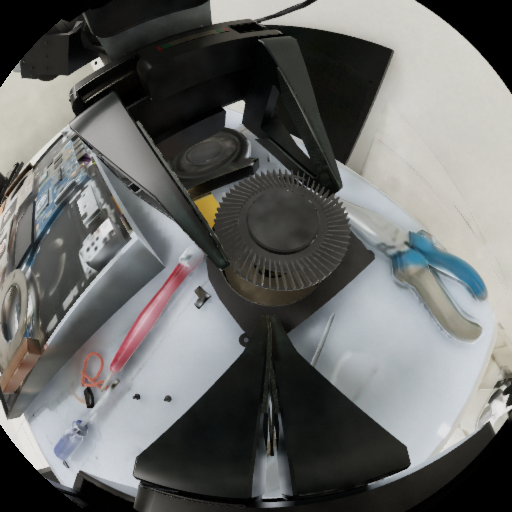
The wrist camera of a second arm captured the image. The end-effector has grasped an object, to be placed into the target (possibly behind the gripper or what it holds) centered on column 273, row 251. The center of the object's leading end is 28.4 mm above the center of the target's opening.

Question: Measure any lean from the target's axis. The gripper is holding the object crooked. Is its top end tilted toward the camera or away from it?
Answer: toward
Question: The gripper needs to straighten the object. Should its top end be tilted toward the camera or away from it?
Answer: away
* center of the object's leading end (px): (282, 223)
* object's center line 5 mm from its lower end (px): (283, 217)
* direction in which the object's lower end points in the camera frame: [0.06, 0.38, 0.92]
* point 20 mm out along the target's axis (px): (273, 232)
